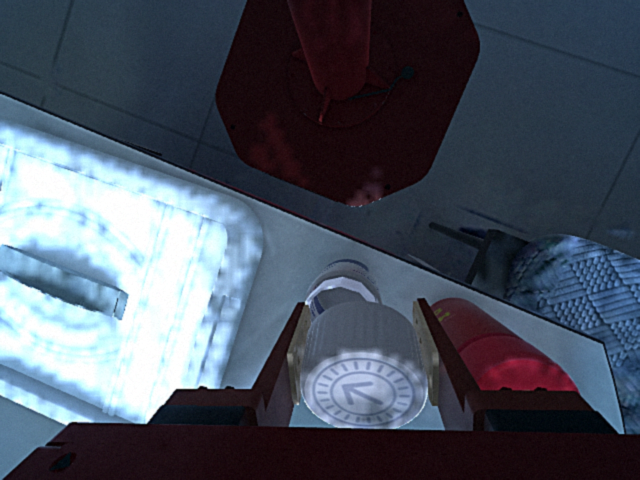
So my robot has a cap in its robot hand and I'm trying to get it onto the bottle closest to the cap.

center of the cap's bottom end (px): [361, 344]
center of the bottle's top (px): [339, 324]
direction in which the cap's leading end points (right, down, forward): [0.10, -0.45, 0.89]
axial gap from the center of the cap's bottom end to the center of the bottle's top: 23.7 mm
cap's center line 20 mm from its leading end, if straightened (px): [361, 366]
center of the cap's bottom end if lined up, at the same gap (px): [335, 342]
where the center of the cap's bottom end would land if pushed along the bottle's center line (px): [361, 326]
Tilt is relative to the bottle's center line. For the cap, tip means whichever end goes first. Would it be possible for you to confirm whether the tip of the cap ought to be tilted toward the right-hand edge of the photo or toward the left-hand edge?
It ought to be tilted toward the right-hand edge.
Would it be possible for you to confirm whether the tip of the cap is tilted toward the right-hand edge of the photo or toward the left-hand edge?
It is tilted toward the left-hand edge.
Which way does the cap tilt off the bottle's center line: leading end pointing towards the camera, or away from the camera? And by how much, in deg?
towards, 23°
